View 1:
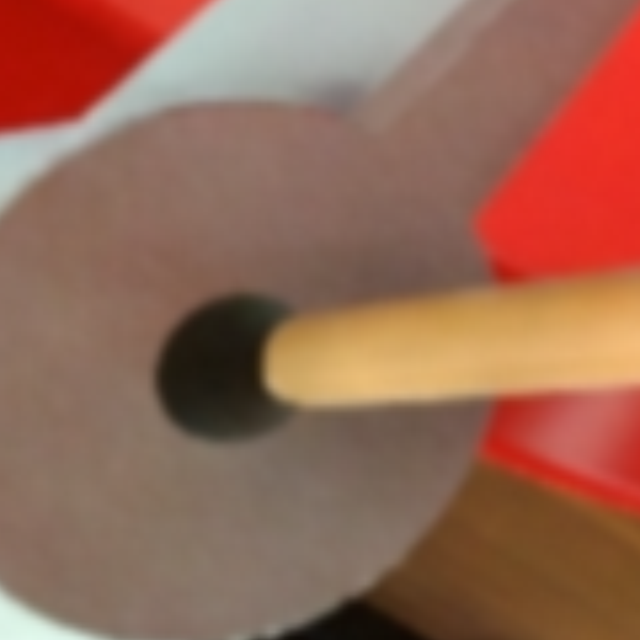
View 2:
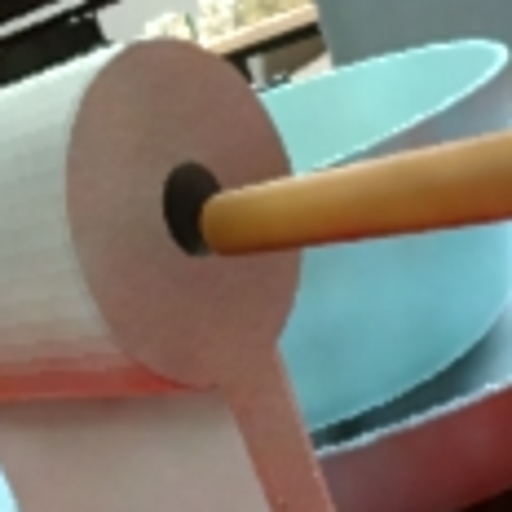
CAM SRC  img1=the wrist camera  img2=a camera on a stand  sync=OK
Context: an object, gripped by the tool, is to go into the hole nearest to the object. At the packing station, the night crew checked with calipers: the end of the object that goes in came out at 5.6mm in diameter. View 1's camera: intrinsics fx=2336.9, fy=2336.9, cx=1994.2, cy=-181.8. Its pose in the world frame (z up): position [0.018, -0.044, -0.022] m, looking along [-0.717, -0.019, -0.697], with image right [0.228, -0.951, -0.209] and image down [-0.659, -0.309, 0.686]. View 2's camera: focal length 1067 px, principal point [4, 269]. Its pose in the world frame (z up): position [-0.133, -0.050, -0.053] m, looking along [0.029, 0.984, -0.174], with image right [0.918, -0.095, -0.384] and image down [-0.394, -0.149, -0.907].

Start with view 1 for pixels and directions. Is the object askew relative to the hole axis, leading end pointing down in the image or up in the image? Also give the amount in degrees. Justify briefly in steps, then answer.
Leading end at [304, 358]
10 mm back along its center line: [418, 347]
If it were straight, that would be at [417, 348]
The difference has a component of 1.3 px up in the image
At about 19.28 px/mm, that's 1.3 / 19.28 = 0.1 mm
Its back end leans asin(0.1 / 10) = 1° that way, so its leading end points down in the image
Answer: 1 degree down
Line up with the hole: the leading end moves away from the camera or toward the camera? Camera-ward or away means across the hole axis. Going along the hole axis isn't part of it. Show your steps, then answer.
View 1: leading end at [304, 358], hole at [238, 368]
View 2: leading end at [215, 227], hole at [196, 209]
Let g be the gap along the axis, d the offset away from view 1's camera, and s the offset downward in view 1
s ≈ -0.2 mm
In view 1 it looks 2.9 mm out along the axis: 0.47 g + 0.88 d = 2.9
In view 2 it looks 1.2 mm out along the axis: 0.77 g - 0.38 d - 0.52 s = 1.2
Solving: g = 2.4 mm, d = 2.0 mm
Answer: toward
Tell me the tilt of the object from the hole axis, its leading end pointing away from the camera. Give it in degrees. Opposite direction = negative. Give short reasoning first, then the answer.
If it were straight, the object would be seen about 29° from end-on
It's seen about 29° from end-on
Its back end leans 29 - 29 = 0°
Answer: 0
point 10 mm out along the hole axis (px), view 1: [349, 358]
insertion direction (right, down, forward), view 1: [-0.90, 0.15, 0.42]
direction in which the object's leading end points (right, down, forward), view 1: [-0.90, 0.16, 0.41]
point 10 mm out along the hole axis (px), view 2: [299, 187]
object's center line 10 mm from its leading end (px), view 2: [325, 208]
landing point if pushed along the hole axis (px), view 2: [192, 232]
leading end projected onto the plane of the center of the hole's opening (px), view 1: [278, 361]
